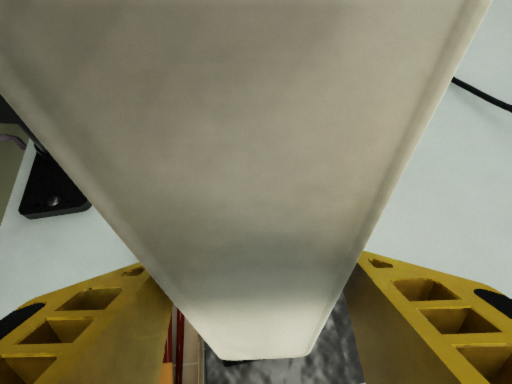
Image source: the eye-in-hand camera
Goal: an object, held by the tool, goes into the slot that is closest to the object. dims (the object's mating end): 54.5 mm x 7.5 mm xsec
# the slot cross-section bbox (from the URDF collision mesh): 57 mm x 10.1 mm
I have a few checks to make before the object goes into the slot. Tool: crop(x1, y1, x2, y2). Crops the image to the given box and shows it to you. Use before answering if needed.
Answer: crop(140, 104, 420, 384)
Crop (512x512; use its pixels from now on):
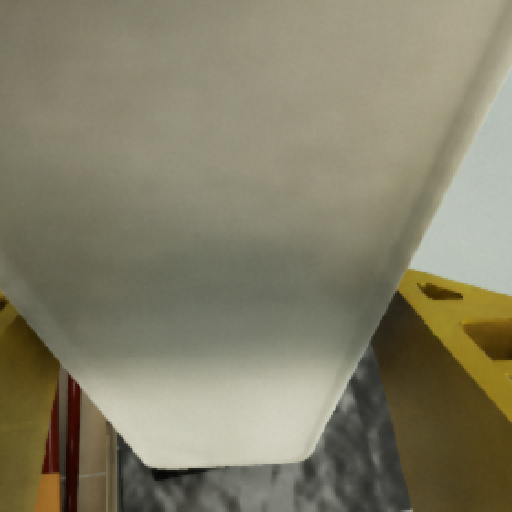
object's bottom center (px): (226, 454)
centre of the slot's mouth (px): (225, 452)
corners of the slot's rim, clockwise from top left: (149, 451), (295, 423), (302, 452), (152, 481)
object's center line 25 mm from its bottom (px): (224, 438)
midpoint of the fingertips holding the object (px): (211, 294)
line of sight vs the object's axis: 10°
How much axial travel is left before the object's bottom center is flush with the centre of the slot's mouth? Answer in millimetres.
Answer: Unclear when looking along the axis: about 9 to 33 mm. A side view would settle it.
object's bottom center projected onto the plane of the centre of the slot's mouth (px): (227, 460)
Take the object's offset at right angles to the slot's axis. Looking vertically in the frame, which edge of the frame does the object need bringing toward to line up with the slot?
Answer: The top edge
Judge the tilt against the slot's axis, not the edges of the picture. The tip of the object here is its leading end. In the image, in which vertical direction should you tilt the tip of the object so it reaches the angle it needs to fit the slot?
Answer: Up
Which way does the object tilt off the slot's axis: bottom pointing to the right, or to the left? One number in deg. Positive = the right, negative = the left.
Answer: +1
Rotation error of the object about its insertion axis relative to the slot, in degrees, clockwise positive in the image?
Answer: +7
